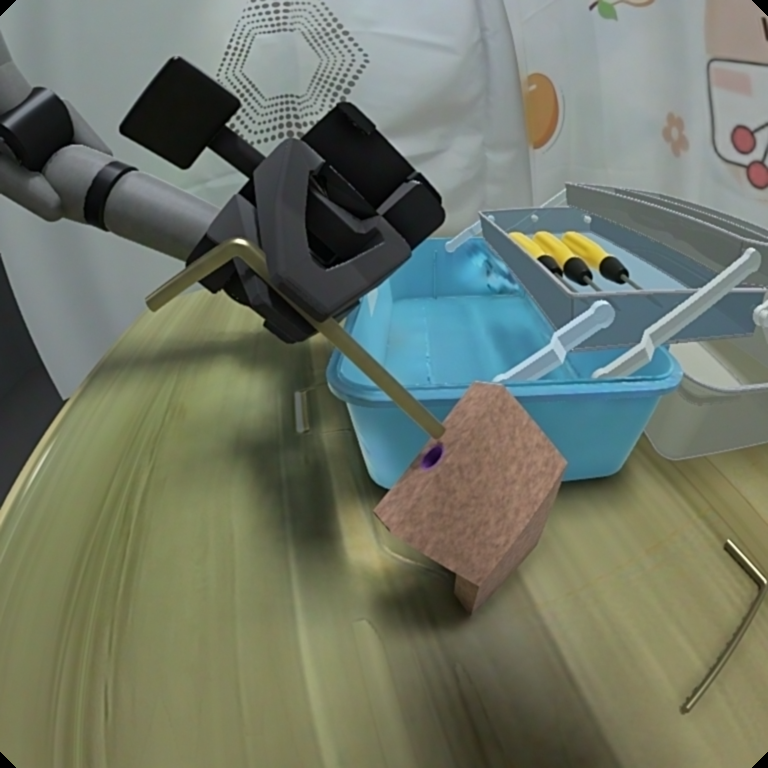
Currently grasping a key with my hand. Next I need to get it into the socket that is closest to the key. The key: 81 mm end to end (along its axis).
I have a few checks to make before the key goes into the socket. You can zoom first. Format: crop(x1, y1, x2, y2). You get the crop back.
crop(360, 330, 500, 470)
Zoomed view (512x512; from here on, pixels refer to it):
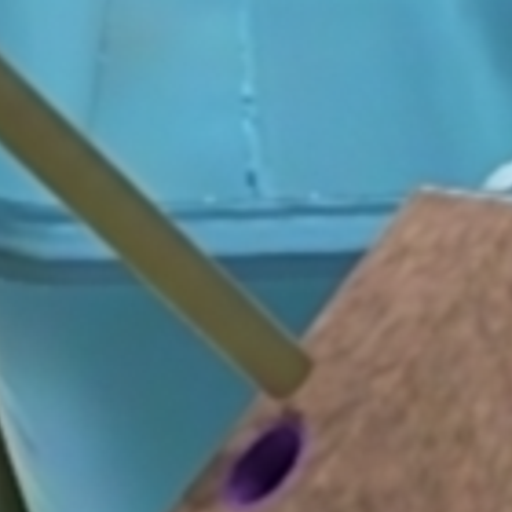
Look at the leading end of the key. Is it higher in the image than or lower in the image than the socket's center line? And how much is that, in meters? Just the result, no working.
Higher, 0.0063 m
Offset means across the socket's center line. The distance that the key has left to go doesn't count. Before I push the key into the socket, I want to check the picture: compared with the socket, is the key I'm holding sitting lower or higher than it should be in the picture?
higher
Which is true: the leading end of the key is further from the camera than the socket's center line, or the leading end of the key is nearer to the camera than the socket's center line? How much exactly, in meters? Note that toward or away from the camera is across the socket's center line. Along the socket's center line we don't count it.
Nearer, 0.0002 m
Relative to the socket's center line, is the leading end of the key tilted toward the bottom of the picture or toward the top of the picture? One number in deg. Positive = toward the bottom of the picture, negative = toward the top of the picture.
0
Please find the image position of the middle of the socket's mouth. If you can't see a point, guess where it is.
(264, 465)
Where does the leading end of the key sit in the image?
(290, 376)
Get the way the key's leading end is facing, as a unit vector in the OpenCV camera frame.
[0.69, 0.64, 0.33]
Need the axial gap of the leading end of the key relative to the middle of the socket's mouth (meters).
0.0036 m
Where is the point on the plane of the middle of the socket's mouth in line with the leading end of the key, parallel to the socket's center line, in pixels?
(320, 404)
